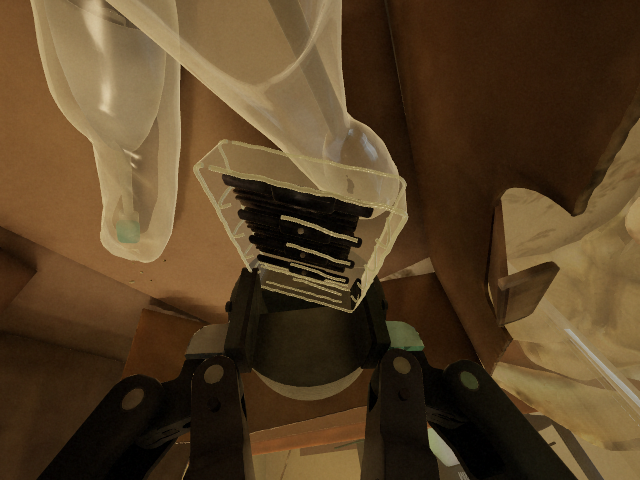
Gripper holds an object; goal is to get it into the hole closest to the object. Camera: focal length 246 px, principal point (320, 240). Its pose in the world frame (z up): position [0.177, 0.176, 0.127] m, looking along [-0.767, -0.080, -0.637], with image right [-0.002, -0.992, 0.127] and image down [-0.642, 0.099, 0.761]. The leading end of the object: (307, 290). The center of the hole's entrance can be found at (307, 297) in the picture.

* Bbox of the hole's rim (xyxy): [258, 281, 357, 314]
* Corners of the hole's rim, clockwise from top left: (259, 291), (352, 281), (357, 303), (258, 314)
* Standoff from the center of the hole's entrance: 7.4 mm
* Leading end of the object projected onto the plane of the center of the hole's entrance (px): (308, 297)
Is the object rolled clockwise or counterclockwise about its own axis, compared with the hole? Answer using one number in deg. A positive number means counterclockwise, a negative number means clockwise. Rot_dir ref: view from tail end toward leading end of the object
-22
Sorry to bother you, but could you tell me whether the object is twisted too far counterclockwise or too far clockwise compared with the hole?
Clockwise
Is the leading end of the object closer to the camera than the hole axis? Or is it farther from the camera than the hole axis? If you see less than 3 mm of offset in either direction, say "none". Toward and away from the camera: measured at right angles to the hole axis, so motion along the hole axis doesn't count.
none
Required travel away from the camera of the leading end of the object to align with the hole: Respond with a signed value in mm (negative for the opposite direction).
+0.1
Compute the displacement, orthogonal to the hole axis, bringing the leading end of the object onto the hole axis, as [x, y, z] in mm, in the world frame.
[0.0, 0.2, -0.1]
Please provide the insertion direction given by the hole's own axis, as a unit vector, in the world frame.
[-1.00, 0.01, 0.00]
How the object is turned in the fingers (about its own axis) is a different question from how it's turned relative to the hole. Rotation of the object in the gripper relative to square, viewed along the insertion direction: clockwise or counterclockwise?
Clockwise
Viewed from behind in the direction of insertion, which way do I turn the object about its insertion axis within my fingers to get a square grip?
Anticlockwise
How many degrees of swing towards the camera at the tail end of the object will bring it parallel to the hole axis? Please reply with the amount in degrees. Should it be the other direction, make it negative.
-10
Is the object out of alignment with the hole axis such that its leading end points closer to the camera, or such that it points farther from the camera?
Farther
